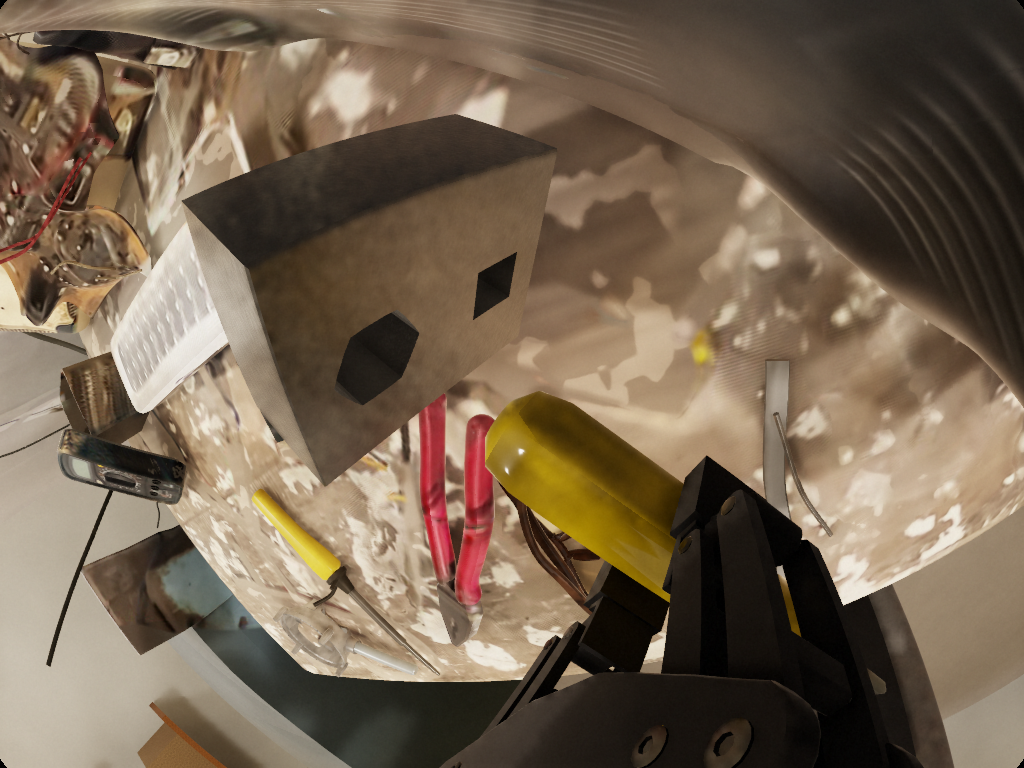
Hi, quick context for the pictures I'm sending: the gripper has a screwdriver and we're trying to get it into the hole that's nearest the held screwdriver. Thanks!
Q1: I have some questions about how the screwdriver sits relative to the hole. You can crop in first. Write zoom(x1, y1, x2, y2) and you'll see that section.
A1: zoom(230, 110, 790, 670)
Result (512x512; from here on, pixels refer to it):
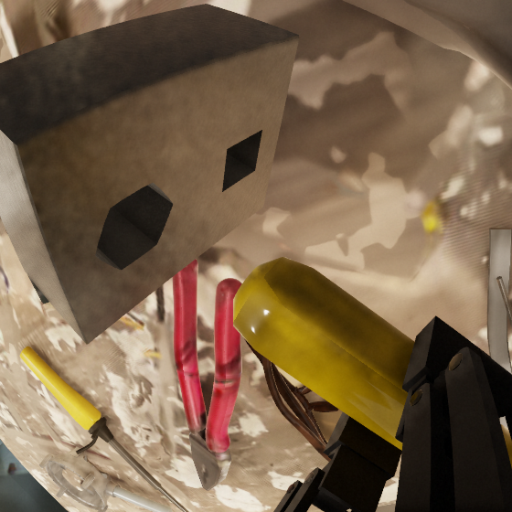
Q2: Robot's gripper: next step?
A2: Tilt the screwdriver's back end 8.5° closer to the camera, pivoting on its leading end. Shift the screwdriver 7 mm down in the image and 6 mm closer to the camera. Then push it straight in.
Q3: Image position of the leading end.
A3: [247, 283]
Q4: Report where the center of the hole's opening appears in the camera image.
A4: [135, 228]
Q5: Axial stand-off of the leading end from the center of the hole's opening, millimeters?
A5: 33 mm
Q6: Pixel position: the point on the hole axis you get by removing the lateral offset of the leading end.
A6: [224, 300]
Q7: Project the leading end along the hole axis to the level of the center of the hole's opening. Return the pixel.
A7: [160, 217]
